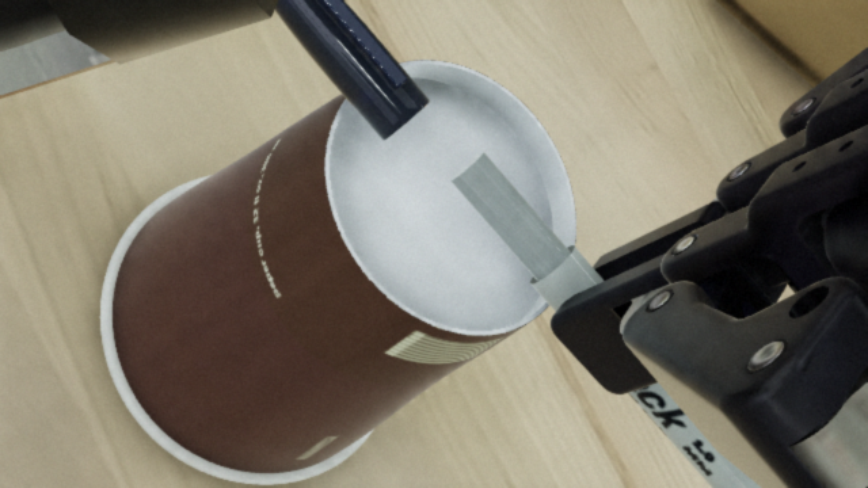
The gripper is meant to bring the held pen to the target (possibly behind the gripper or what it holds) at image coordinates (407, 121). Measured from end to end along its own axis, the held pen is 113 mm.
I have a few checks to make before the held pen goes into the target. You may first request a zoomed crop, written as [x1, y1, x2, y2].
[340, 0, 640, 300]
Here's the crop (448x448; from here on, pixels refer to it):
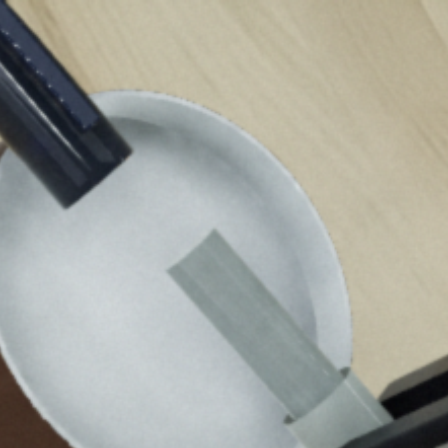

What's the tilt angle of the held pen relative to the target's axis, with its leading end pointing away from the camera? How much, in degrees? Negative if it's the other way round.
0

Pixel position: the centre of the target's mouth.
(99, 181)

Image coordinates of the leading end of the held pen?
(189, 248)

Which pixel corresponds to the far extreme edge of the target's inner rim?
(99, 180)

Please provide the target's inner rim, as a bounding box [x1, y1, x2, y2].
[70, 156, 129, 206]

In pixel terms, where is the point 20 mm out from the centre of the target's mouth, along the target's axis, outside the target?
(196, 294)

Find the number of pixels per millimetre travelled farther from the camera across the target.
0.2

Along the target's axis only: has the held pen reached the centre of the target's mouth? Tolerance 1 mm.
no

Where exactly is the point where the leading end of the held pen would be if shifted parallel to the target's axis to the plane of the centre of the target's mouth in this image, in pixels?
(118, 165)
